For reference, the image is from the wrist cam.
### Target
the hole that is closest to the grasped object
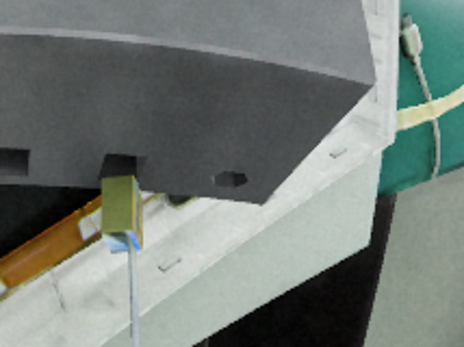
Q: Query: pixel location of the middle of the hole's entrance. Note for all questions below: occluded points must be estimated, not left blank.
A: (121, 168)
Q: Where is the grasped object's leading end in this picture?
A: (122, 186)
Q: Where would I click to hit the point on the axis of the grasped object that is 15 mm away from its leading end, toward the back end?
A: (122, 261)
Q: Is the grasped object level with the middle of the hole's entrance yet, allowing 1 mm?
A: yes
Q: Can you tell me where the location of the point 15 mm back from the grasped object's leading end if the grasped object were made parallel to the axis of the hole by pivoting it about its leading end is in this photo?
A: (122, 264)
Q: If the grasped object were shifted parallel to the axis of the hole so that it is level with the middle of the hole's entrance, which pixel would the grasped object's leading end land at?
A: (122, 183)
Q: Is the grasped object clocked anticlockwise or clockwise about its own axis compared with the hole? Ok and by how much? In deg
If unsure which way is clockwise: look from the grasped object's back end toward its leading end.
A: 22 degrees anticlockwise
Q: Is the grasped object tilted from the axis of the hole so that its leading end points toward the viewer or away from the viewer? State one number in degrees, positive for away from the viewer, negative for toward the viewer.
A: +5
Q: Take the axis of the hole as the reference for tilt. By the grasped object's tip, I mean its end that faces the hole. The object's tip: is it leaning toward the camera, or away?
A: away
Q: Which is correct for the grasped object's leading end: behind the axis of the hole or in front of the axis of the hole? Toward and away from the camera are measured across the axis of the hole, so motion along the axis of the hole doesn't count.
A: behind
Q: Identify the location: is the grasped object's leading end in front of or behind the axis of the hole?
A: behind
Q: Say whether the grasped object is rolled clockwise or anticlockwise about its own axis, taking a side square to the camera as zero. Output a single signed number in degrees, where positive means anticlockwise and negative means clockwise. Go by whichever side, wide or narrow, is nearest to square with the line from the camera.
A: +12
